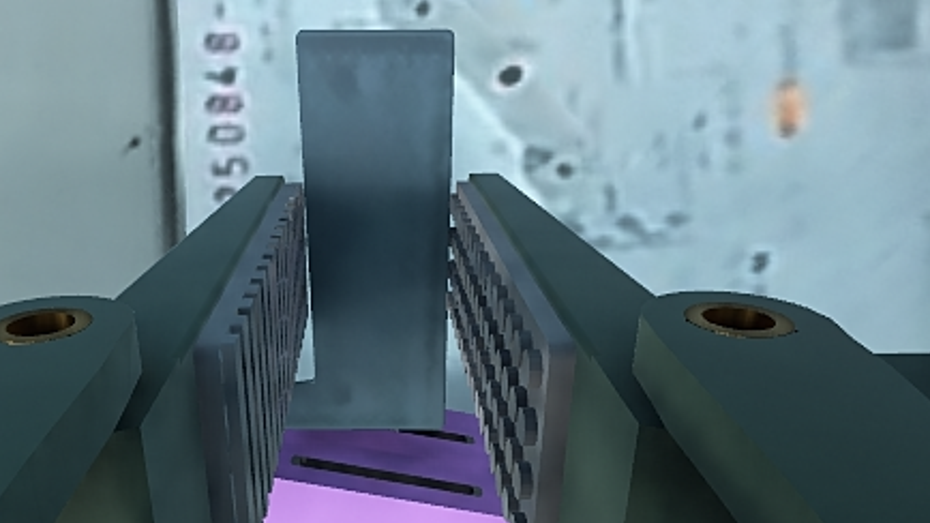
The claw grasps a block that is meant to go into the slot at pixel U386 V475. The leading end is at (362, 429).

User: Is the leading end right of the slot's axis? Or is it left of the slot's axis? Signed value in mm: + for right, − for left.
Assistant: -5.7

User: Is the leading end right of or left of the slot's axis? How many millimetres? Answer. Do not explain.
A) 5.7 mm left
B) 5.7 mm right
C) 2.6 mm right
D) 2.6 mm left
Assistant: A

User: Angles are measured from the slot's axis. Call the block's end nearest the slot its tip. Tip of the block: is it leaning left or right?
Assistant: Right.

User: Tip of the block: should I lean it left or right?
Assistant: Left.

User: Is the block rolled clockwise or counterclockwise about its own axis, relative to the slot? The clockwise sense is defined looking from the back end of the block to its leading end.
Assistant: counterclockwise

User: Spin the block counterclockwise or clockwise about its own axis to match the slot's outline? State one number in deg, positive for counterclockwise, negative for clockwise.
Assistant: -3.1

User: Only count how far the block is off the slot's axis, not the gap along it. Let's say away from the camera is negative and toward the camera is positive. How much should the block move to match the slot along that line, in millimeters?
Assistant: +6.9 mm

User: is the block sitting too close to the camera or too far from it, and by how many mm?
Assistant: too far from the camera, 6.9 mm

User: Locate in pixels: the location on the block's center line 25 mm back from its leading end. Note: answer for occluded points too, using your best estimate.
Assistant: (366, 294)

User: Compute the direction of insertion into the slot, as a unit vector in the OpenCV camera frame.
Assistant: [-0.16, 0.90, 0.41]

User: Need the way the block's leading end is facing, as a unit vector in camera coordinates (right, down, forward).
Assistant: [-0.02, 0.92, 0.40]

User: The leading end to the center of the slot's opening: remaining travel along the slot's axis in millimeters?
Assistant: 4.1 mm

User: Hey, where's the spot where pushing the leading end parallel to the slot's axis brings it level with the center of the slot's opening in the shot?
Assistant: (358, 449)
